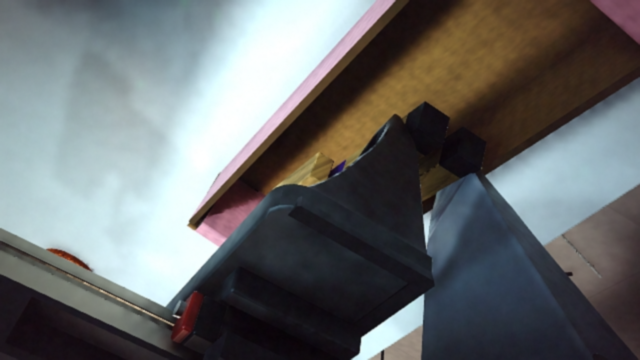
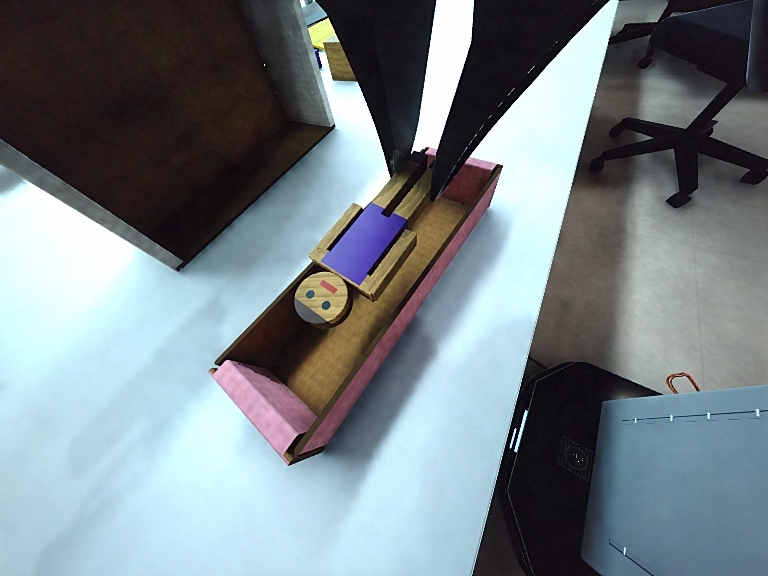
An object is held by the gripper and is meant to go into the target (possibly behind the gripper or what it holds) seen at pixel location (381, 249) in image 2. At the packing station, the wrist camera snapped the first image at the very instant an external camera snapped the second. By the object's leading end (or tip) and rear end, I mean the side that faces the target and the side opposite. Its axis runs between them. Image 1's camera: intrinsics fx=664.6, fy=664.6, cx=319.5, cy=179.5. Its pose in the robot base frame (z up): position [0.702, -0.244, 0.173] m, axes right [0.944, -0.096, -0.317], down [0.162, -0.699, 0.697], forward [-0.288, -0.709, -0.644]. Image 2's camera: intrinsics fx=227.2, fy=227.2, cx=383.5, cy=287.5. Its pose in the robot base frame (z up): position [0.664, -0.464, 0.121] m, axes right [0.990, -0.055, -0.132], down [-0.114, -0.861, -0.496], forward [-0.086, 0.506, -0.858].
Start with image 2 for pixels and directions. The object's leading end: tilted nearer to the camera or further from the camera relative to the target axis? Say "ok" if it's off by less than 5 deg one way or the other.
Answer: further
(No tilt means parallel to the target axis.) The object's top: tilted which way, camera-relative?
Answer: Toward the camera.
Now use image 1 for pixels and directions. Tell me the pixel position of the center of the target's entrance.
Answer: (365, 160)
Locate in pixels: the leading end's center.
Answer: (354, 188)
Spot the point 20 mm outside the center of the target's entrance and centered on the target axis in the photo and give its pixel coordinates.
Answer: (346, 206)
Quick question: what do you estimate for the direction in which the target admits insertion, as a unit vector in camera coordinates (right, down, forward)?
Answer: [0.32, -0.70, 0.64]
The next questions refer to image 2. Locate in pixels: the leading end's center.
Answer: (377, 240)
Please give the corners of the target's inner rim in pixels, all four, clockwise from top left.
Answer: (421, 152), (496, 171), (302, 439), (224, 356)
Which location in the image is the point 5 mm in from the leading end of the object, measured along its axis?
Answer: (375, 233)
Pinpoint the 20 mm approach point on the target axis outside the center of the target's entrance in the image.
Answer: (374, 220)
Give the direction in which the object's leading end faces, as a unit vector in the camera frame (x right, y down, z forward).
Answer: [0.11, 0.36, 0.93]
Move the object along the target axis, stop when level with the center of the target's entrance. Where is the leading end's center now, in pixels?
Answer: (380, 253)
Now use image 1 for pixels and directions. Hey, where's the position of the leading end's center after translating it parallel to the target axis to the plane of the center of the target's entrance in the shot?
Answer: (363, 165)
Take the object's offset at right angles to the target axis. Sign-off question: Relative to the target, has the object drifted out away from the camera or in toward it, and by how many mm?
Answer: Out away from the camera, 2.4 mm
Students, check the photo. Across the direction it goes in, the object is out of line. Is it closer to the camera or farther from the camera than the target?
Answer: Farther
